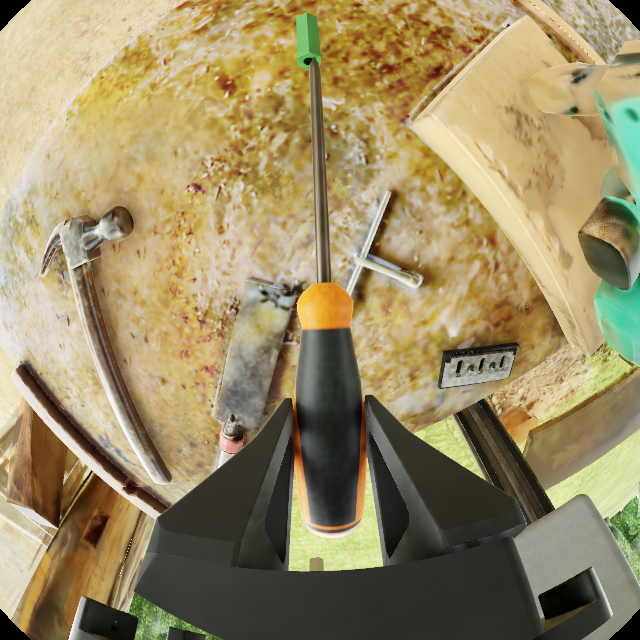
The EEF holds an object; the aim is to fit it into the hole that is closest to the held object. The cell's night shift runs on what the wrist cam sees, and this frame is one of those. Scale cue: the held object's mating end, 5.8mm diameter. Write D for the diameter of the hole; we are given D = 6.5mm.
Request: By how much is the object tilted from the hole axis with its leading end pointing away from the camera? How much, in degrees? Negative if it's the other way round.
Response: 1

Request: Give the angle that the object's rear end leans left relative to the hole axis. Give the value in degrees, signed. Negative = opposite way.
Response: 1

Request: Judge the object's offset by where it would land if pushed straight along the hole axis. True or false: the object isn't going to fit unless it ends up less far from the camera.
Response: False
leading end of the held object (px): (314, 57)
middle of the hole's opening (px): (309, 61)
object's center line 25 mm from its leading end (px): (315, 86)
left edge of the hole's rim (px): (303, 61)
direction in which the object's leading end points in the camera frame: [-0.04, -1.00, -0.01]
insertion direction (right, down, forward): [-0.05, -1.00, -0.01]
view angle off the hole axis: 41°
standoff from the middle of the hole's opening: 1 mm
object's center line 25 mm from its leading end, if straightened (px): (316, 87)
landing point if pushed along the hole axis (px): (314, 56)
